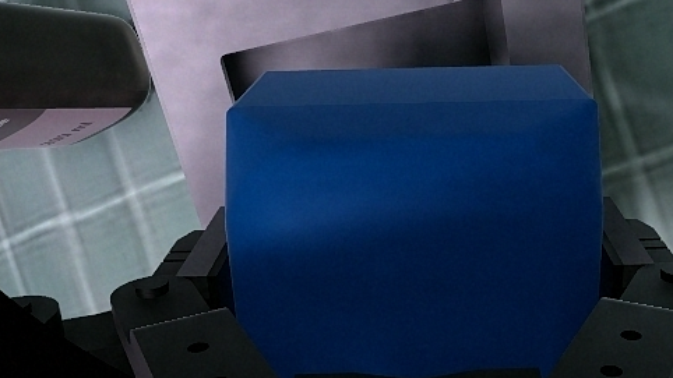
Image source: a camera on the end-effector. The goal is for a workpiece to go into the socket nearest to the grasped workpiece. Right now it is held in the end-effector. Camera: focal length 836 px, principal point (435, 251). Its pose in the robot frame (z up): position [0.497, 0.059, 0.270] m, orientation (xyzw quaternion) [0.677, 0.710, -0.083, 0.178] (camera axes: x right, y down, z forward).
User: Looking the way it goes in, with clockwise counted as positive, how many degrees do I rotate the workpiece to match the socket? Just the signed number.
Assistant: -10
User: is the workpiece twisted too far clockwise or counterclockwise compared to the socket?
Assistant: clockwise
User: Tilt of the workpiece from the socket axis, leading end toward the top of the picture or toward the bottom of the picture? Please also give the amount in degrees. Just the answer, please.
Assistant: down, 2°
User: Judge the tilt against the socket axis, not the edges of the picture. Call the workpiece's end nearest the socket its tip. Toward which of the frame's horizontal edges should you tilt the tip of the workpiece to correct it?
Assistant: Toward the top edge
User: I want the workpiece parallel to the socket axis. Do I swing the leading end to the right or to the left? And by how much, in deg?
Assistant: left, 12°
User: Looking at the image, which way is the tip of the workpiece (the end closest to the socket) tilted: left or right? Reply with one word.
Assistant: right
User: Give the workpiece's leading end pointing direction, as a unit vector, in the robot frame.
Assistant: [-0.24, -0.38, -0.89]
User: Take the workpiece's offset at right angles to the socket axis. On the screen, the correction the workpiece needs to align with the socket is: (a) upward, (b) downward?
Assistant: (a) upward
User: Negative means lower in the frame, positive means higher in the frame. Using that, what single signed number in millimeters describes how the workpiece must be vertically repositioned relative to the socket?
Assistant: +3.0 mm
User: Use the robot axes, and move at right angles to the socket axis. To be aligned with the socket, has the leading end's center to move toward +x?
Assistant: no
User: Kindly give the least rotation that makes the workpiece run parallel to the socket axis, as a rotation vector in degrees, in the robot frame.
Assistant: [-12, 2, 2]
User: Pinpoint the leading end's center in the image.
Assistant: (417, 211)
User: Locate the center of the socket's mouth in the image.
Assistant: (391, 158)
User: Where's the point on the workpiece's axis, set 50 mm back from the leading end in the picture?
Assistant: (417, 310)
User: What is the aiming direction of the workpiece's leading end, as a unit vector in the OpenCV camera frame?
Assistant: [-0.02, -0.37, 0.93]
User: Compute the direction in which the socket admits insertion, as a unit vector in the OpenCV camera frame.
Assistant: [-0.23, -0.39, 0.89]
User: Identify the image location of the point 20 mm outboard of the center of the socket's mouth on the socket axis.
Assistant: (407, 183)
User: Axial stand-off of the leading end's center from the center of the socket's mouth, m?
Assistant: 0.0308 m
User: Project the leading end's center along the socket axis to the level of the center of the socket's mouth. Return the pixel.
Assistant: (391, 169)
